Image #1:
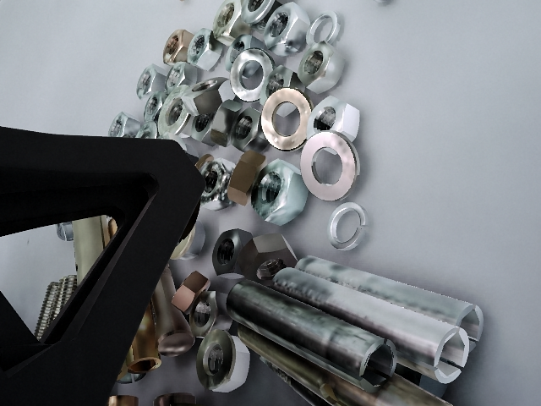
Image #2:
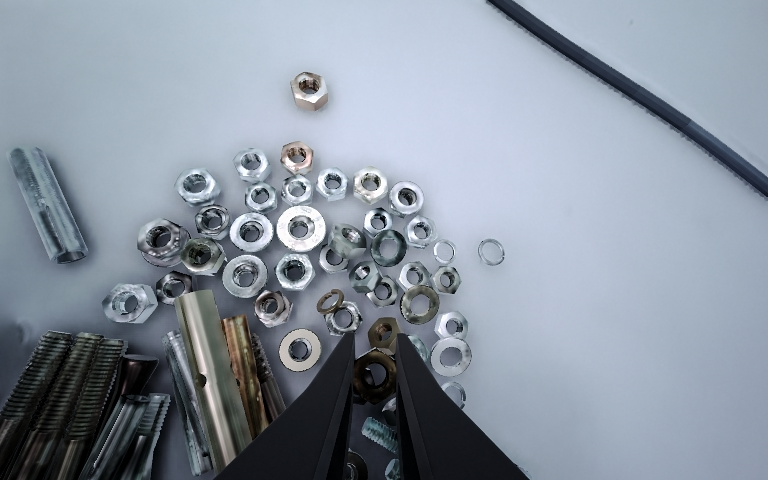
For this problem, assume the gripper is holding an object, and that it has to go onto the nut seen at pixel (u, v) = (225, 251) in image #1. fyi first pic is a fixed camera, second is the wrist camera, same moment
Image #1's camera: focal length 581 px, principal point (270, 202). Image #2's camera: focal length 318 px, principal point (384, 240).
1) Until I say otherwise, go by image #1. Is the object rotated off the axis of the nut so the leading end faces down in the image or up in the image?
up

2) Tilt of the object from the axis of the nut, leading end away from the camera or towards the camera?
towards

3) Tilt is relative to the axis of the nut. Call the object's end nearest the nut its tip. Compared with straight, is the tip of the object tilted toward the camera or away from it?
The tip is tilted 6° toward the camera.

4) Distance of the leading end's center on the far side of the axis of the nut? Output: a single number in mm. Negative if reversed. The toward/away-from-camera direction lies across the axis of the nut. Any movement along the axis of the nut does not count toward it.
0
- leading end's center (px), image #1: (187, 210)
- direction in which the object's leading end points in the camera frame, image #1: [0.81, 0.22, 0.54]
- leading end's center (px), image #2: (374, 373)
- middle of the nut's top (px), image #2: (358, 386)
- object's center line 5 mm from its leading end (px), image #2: (374, 375)
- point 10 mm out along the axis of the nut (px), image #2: (360, 390)
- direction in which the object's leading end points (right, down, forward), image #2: [-0.04, 0.26, 0.96]
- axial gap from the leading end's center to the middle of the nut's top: 16 mm
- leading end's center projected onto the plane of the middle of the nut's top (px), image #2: (369, 367)
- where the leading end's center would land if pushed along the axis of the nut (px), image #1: (234, 225)
